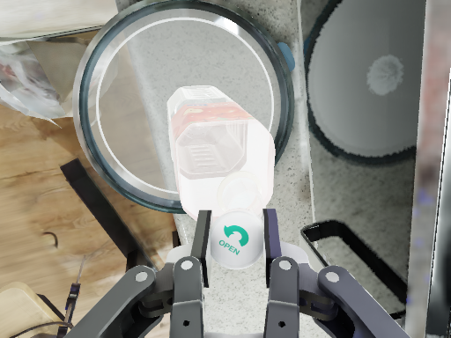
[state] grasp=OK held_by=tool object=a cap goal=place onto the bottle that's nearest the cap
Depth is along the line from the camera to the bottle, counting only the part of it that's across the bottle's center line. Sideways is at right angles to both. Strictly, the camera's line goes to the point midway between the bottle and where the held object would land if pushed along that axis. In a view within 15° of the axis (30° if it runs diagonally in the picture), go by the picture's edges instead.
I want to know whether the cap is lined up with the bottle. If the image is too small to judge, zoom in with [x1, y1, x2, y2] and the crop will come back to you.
[160, 180, 300, 320]
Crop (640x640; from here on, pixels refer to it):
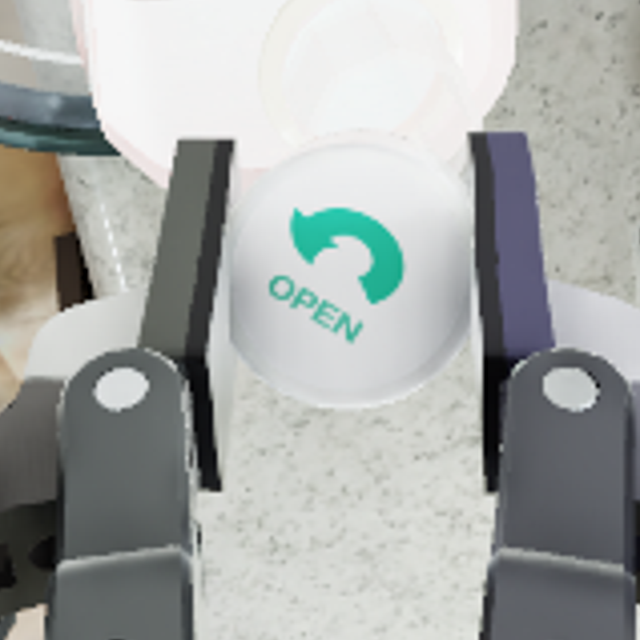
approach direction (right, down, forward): [-0.19, -0.35, 0.92]
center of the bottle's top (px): [393, 132]
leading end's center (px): [360, 253]
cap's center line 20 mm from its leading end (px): [355, 273]
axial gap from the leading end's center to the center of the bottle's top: 16.7 mm

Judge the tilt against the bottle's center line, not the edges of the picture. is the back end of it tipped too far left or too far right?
left

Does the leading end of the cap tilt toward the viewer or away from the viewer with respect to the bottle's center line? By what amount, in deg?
away, 30 deg

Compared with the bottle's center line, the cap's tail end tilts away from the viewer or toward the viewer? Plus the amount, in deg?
toward, 30 deg

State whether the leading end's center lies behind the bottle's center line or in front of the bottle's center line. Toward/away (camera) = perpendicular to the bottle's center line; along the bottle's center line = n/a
behind

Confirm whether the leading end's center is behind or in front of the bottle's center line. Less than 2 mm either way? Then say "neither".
behind
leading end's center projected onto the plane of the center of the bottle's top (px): [333, 188]

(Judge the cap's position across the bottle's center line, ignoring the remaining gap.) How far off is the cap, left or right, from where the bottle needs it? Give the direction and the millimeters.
10.7 mm left

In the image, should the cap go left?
No
